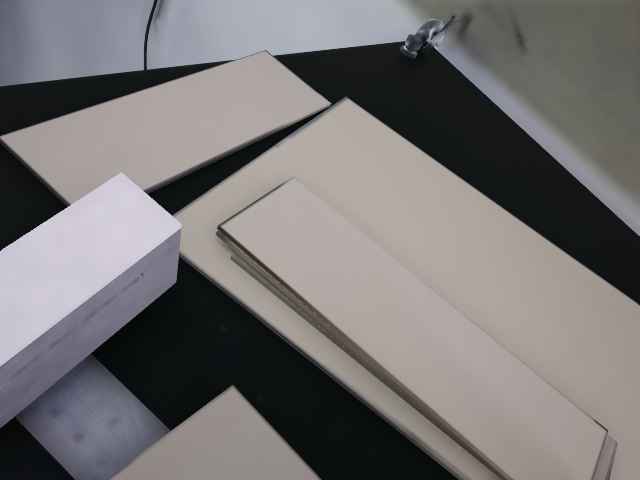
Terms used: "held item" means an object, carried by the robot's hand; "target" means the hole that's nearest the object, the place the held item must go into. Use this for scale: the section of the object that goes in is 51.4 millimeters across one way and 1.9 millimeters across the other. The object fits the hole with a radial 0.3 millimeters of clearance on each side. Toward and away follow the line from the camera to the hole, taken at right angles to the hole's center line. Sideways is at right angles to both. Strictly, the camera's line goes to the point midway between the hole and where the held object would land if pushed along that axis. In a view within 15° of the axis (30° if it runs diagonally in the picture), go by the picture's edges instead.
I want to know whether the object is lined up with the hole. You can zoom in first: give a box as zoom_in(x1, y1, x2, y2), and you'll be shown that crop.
zoom_in(0, 100, 380, 480)
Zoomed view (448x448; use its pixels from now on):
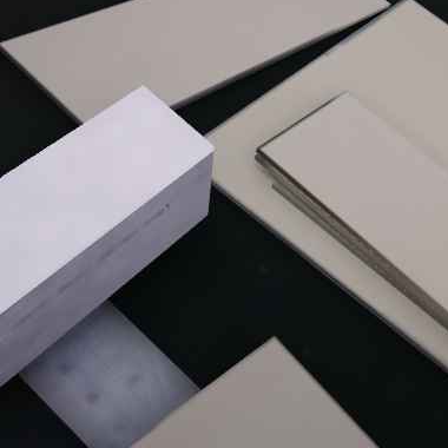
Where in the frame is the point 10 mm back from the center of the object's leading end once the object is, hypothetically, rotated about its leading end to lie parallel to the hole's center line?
(219, 436)
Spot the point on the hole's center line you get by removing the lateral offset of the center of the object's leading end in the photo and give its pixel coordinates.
(195, 390)
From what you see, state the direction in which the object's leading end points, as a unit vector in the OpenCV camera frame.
[-0.71, -0.64, 0.30]
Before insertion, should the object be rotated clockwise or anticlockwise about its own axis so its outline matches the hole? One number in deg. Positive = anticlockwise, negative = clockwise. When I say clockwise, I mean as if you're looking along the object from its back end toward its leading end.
13
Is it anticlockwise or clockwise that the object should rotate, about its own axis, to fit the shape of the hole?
Anticlockwise
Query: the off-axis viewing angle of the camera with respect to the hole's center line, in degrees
68 degrees
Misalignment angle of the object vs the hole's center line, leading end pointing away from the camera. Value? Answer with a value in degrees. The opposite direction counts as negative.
6
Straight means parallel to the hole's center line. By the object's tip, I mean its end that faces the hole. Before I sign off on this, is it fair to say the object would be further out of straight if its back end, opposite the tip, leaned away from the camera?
No
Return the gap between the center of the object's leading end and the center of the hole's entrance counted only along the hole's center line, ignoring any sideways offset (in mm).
36.3 mm
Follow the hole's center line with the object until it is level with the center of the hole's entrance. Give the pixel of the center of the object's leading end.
(67, 290)
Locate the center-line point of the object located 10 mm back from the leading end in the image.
(215, 439)
